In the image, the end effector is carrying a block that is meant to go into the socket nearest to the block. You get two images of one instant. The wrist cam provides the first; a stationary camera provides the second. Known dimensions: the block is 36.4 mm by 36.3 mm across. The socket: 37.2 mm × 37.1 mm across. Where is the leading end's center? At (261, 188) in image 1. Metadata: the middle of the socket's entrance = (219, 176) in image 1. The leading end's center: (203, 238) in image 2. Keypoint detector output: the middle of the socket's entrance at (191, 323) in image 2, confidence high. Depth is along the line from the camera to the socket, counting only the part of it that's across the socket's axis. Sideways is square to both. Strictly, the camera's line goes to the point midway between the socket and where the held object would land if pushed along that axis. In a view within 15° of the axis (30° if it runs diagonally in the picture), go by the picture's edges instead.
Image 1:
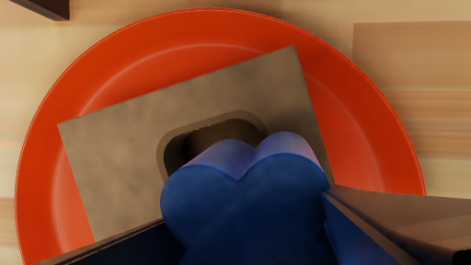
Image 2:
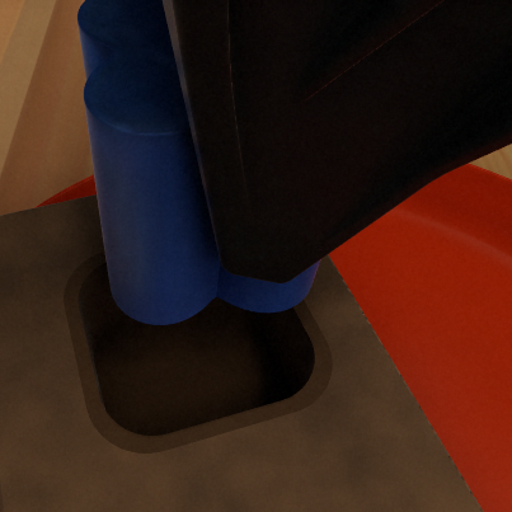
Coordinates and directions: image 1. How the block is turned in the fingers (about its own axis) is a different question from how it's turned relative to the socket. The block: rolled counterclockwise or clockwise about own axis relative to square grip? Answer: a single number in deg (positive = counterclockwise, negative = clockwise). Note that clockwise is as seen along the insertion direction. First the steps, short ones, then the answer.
Across its leading end, its midline runs from (208, 193) to (316, 182)
Square in the fingers, that would run from (209, 198) to (315, 177)
So it's rolled about 6° clockwise
So: -6
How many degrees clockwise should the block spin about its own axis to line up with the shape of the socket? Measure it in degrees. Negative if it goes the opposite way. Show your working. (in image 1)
Across its leading end, its midline runs from (208, 193) to (316, 182)
Matched to the socket, that would run from (210, 201) to (314, 174)
So it's rolled about 9° clockwise
So: -9
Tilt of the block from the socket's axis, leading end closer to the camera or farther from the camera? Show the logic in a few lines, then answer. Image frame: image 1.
If it were straight, the block would be seen about 16° from end-on
It's seen about 17° from end-on
Its back end leans 17 - 16 = 1° farther from the camera, so its leading end points closer to the camera
So: Closer
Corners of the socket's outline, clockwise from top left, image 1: (157, 141), (254, 111), (284, 213), (187, 237)
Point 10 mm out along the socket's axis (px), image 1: (213, 183)
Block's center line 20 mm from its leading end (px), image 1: (255, 210)
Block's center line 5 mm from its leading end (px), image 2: (204, 220)
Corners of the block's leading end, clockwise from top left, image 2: (100, 180), (274, 165), (325, 307), (113, 331)
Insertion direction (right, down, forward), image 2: [0.02, 0.62, 0.79]
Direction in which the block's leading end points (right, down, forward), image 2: [-0.01, 0.61, 0.79]
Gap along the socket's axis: 5.4 mm
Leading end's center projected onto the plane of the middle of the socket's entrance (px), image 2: (203, 257)
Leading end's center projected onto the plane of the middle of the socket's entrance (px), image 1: (261, 184)
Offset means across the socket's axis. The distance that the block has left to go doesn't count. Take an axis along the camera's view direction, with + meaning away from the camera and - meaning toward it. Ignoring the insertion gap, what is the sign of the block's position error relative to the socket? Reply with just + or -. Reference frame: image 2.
+
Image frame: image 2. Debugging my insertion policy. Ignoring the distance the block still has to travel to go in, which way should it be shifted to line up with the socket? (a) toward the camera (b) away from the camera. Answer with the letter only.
a
